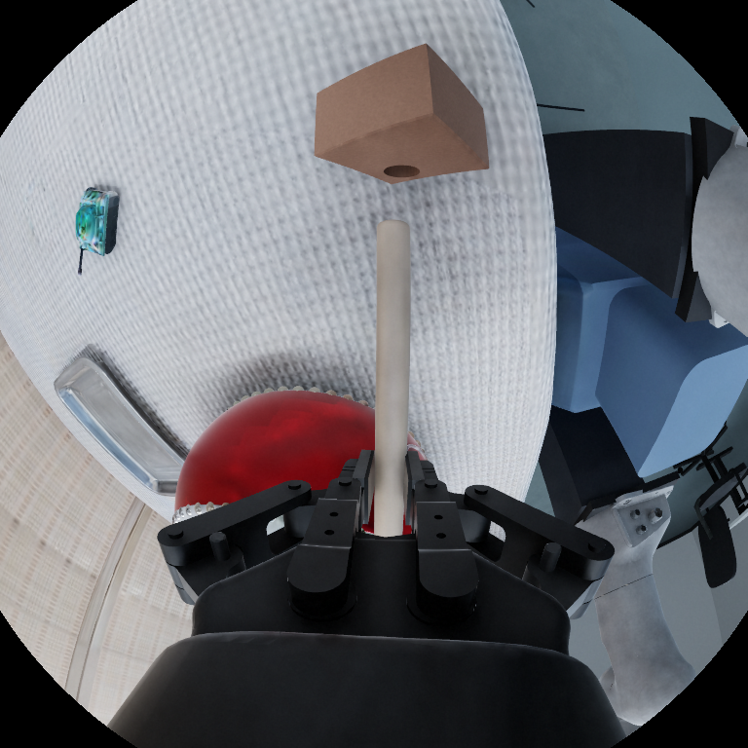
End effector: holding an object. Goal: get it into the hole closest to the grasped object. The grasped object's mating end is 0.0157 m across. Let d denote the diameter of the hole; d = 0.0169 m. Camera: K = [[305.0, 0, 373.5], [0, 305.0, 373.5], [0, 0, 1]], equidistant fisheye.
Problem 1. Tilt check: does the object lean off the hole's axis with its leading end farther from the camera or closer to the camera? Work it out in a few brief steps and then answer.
If it were straight, the object would be seen about 78° from end-on
It's seen about 70° from end-on
Its rear end leans 78 - 70 = 8° closer to the camera, so its leading end points farther from the camera
Answer: farther
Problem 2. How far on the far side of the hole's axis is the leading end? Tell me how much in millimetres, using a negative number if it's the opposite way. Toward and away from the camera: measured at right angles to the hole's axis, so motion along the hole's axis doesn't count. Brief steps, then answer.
Leading end at (393, 223), hole at (401, 171)
Gap along the axis ≈ 25.3 mm
Pushed straight in, it lands at (392, 174)
Its miss has a component of 2.7 px farther from the camera
Scale that way ≈ 0.72 px/mm
Offset = 2.7 / 0.72 = 3.8 mm
Answer: +3.8
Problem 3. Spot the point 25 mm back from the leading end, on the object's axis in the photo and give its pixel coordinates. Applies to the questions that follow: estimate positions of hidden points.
(393, 274)
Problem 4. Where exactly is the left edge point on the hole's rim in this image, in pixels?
(383, 171)
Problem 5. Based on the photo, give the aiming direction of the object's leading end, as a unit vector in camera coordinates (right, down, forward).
[0.00, -0.99, -0.14]
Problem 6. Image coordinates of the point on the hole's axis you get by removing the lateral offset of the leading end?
(402, 221)
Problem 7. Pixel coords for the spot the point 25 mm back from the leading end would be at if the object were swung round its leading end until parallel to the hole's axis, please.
(393, 275)
